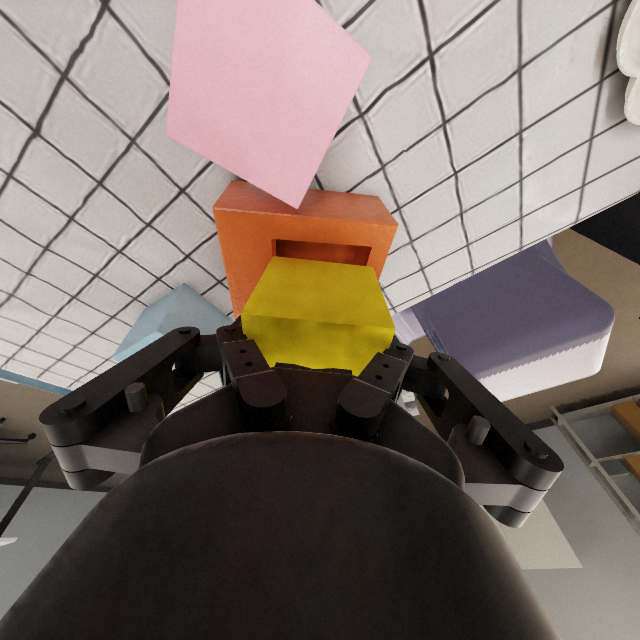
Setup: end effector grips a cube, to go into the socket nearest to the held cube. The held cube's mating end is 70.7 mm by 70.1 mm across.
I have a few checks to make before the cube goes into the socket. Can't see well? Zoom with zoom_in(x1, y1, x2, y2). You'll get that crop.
zoom_in(240, 190, 460, 410)
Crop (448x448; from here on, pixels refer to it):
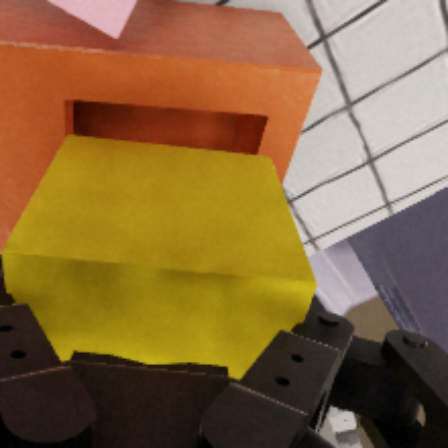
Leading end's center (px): (160, 230)
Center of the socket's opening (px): (158, 191)
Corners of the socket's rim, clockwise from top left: (63, 99), (268, 115), (226, 257), (69, 251)
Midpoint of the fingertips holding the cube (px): (156, 275)
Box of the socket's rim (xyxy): [63, 99, 268, 257]
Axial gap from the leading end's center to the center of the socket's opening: 15 mm
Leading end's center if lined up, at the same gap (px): (160, 215)
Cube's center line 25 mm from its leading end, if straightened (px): (164, 277)
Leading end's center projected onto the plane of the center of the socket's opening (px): (157, 206)
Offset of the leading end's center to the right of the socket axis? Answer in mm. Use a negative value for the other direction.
-1
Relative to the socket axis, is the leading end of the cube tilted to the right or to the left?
Right
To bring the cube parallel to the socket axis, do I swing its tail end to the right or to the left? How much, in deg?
5.4° right
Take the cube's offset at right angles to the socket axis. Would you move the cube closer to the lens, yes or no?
Yes
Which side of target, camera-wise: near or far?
Far.
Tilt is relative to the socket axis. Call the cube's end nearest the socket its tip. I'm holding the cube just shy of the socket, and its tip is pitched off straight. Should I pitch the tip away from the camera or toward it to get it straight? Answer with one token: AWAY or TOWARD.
TOWARD
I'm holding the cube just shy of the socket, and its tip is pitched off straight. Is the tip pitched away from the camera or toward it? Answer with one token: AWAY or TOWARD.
AWAY
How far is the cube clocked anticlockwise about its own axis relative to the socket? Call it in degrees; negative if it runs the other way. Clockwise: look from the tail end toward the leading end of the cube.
0.9
